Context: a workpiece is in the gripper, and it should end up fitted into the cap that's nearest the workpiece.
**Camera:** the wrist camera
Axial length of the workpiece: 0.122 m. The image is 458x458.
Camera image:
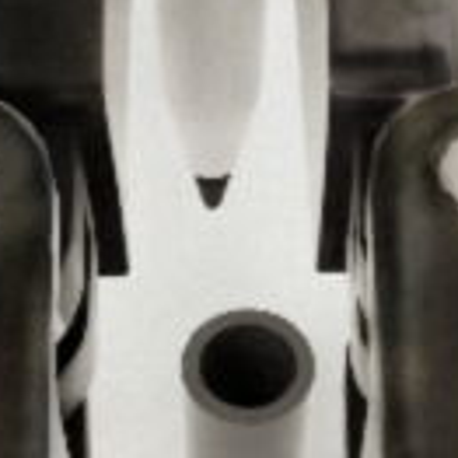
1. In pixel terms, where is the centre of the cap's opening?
[248, 365]
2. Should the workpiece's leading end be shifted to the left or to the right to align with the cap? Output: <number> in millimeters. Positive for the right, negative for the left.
3.4
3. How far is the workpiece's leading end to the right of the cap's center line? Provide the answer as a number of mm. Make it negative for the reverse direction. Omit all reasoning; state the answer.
-3.4
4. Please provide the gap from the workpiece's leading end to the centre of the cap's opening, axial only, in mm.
28.3 mm
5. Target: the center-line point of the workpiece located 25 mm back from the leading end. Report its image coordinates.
[210, 11]
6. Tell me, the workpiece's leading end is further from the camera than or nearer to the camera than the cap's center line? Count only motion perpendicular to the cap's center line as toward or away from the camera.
Nearer
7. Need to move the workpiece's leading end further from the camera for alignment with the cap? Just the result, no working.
Yes
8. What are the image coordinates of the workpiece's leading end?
[212, 205]
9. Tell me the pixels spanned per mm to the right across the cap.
10.5
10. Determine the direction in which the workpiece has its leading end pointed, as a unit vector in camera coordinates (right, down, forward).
[-0.02, 0.68, 0.74]
